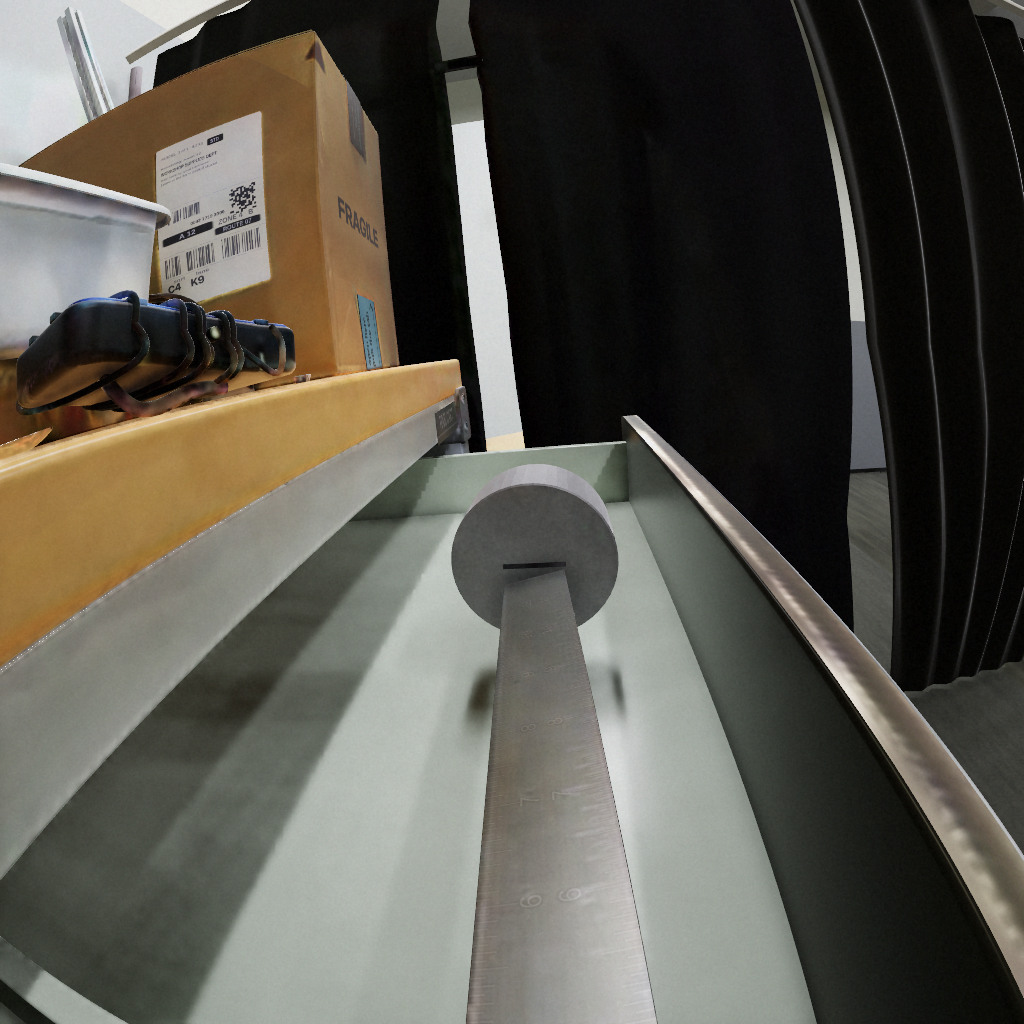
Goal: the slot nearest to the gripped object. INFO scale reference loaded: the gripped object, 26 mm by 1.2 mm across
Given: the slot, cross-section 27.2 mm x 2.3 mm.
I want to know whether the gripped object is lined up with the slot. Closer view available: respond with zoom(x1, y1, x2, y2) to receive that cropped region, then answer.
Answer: zoom(390, 480, 650, 740)
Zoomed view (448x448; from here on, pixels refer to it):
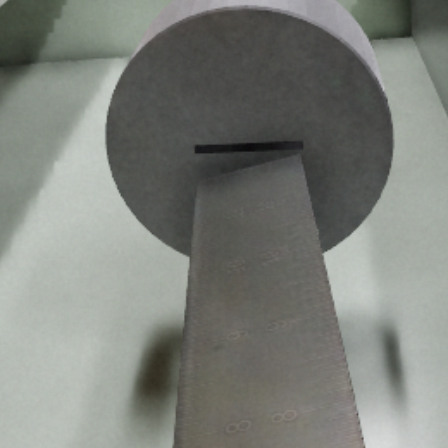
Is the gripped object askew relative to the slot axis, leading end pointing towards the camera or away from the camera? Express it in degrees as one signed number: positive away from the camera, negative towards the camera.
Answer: 5
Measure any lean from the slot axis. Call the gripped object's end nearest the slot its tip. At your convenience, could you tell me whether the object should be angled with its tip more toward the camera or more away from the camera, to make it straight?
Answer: Toward
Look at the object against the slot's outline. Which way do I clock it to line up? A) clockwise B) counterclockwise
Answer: A
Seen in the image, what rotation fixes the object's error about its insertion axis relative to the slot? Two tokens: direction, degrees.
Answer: clockwise 11
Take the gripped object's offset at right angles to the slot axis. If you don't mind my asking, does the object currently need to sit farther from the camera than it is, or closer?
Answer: closer
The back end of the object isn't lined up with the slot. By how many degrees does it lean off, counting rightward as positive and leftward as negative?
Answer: +4°
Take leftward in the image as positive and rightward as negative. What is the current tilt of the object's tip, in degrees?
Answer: 4°
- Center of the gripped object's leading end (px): (248, 169)
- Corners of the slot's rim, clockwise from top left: (193, 145), (302, 140), (303, 149), (194, 153)
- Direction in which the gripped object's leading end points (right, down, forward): [0.02, -0.23, 0.97]
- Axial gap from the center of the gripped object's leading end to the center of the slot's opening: 8.7 mm
